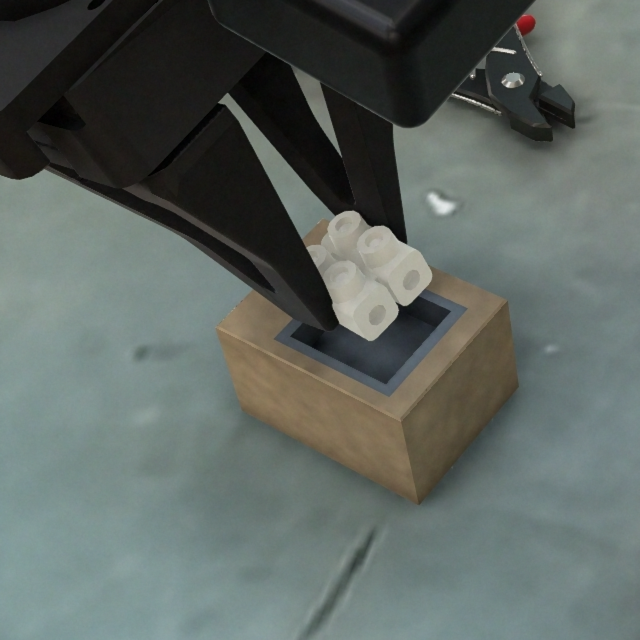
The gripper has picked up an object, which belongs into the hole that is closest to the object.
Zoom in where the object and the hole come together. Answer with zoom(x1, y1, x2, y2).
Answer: zoom(210, 210, 510, 510)
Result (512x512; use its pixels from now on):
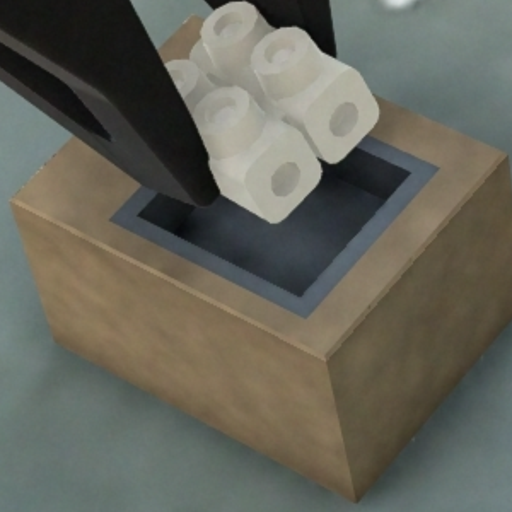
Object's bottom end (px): (270, 140)
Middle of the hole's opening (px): (273, 194)
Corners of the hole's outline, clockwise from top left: (248, 97), (411, 172), (300, 297), (136, 215)
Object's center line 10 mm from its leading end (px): (239, 90)
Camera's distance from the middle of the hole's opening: 37.9 cm
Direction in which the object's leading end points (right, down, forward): [0.42, 0.63, 0.66]
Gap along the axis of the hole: 9 mm
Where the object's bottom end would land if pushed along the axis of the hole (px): (280, 186)
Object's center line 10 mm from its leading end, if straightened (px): (259, 87)
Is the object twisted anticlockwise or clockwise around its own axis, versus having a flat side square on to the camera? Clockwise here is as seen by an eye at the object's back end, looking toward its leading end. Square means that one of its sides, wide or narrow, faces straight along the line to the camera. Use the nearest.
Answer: Anticlockwise
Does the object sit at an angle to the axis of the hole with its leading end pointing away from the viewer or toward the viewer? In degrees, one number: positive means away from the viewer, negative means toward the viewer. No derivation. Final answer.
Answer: -4
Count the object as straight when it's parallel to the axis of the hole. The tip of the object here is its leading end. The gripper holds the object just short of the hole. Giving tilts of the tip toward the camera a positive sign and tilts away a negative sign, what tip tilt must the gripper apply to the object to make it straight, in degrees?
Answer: -4°
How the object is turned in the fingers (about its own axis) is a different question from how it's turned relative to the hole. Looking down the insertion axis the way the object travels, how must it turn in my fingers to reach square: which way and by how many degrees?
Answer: Counterclockwise, 5 degrees
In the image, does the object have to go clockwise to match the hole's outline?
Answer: No.
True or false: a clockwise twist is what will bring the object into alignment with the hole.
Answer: False
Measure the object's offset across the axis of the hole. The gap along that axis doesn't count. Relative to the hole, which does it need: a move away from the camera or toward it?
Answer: toward
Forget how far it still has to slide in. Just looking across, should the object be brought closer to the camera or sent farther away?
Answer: closer
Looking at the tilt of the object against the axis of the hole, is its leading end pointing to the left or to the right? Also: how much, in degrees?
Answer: Right, 15 degrees
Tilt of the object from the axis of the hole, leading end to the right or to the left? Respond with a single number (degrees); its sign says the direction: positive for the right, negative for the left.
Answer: +15
